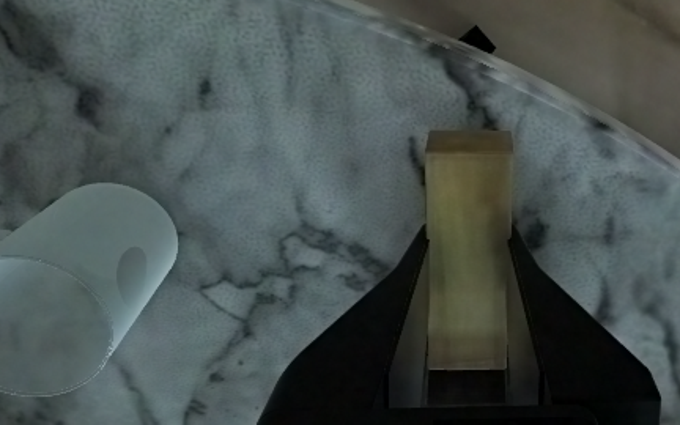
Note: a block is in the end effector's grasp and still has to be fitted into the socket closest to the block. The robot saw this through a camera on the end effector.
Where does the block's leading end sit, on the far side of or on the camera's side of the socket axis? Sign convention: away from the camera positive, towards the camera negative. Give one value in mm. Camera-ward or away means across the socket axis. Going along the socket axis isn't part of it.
+5.8
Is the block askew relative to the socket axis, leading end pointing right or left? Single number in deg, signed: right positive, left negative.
-1
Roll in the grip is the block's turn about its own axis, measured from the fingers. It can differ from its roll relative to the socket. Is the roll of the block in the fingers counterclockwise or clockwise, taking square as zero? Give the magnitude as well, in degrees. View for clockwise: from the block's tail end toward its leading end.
Clockwise, 1°
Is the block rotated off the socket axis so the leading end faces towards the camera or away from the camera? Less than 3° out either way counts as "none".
Towards
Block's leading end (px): [468, 353]
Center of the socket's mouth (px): [466, 378]
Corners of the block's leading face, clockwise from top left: [431, 337], [505, 336], [506, 370], [427, 371]
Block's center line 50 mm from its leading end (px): [469, 218]
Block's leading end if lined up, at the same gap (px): [466, 372]
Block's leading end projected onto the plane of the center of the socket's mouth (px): [468, 359]
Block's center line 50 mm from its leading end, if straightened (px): [467, 268]
